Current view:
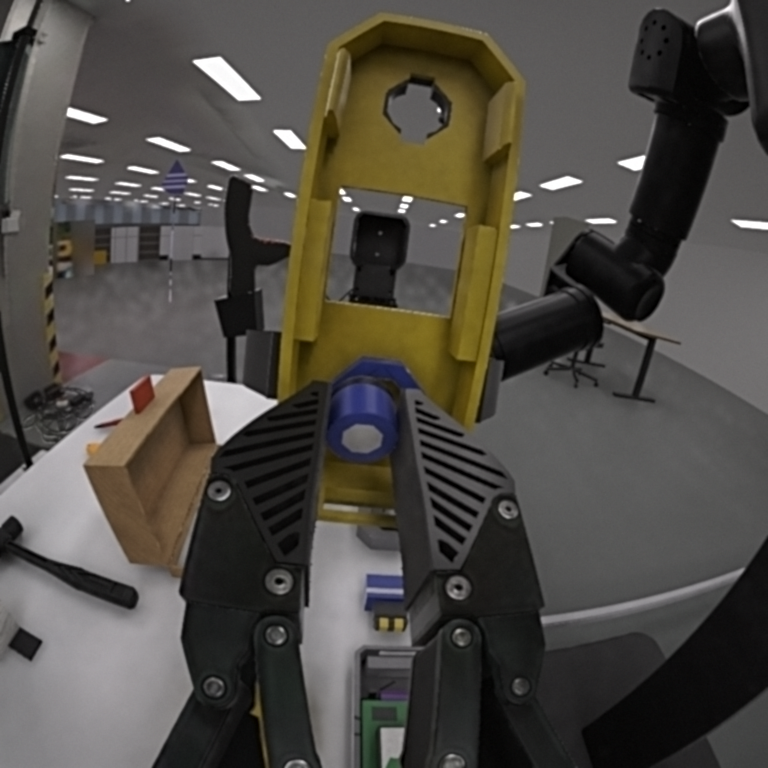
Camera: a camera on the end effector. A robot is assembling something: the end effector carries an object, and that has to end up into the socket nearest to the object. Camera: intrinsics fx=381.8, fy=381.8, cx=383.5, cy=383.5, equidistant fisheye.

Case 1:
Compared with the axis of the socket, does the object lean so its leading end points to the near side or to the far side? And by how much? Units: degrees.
Near side, 20°
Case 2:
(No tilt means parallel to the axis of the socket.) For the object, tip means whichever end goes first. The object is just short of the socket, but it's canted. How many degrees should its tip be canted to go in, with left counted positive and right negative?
+2°
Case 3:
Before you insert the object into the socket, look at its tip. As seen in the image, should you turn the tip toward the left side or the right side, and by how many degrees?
The left side, 2 degrees
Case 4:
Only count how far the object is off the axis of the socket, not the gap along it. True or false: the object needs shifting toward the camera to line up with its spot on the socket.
False
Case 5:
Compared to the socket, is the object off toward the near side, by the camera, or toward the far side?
Toward the near side, 8.2 mm.
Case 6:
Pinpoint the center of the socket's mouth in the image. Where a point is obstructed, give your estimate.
(376, 409)
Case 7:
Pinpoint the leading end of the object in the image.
(361, 398)
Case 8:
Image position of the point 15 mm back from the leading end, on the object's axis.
(362, 429)
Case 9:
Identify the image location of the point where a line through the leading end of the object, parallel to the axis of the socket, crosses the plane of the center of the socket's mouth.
(361, 389)
